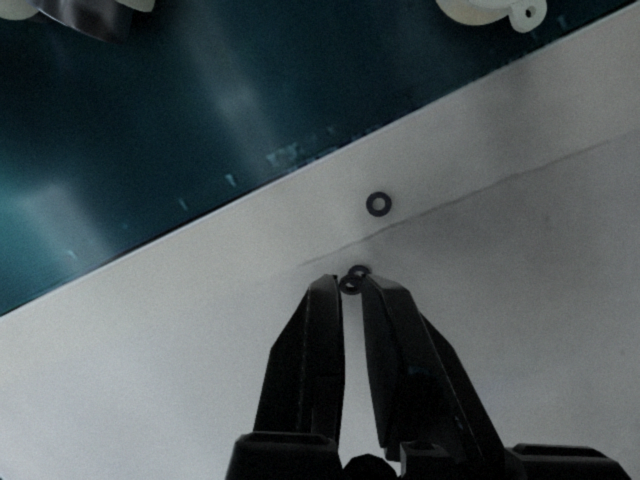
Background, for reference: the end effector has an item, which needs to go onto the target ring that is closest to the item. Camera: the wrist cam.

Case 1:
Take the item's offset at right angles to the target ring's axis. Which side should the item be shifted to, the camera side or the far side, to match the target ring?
The far side, 3 mm.

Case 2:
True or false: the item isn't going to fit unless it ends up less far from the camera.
False

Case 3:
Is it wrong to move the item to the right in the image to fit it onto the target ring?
No

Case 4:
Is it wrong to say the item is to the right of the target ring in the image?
Yes

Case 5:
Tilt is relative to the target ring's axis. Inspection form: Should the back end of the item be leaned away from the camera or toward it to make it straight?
The back end should be leaned 24° toward the camera.
